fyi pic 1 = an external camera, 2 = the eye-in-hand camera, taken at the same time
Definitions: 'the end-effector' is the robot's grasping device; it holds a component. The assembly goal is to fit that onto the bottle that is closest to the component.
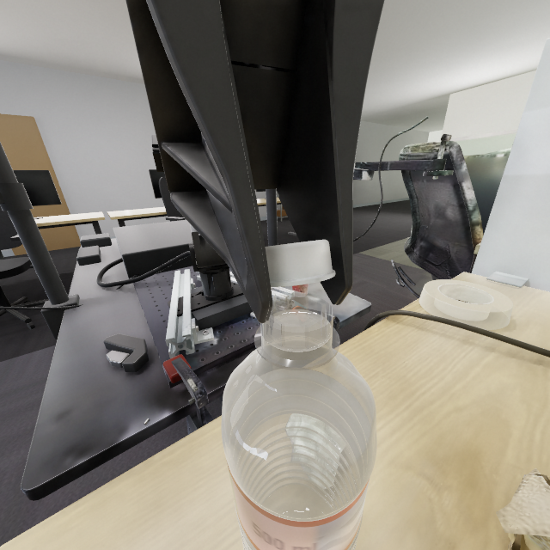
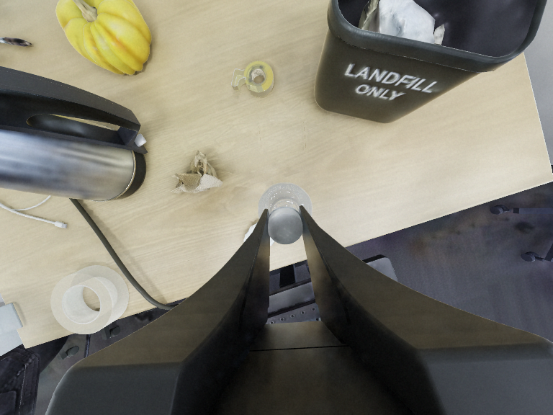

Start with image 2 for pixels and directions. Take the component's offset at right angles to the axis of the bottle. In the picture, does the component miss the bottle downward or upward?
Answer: It misses downward in the picture.

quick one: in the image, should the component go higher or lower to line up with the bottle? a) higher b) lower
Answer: a

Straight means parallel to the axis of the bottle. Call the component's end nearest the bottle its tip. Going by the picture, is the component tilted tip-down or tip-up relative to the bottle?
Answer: tip-up

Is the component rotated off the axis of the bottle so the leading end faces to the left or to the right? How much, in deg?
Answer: Left, 1°
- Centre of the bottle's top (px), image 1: (296, 309)
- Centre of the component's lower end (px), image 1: (293, 278)
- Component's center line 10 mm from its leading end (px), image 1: (290, 250)
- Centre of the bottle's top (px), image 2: (286, 214)
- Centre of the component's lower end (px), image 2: (284, 222)
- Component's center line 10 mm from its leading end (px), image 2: (285, 228)
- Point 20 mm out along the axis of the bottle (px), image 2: (286, 217)
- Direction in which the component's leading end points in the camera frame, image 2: [0.01, -0.34, 0.94]
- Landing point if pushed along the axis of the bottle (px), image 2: (284, 221)
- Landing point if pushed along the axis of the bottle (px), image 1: (293, 300)
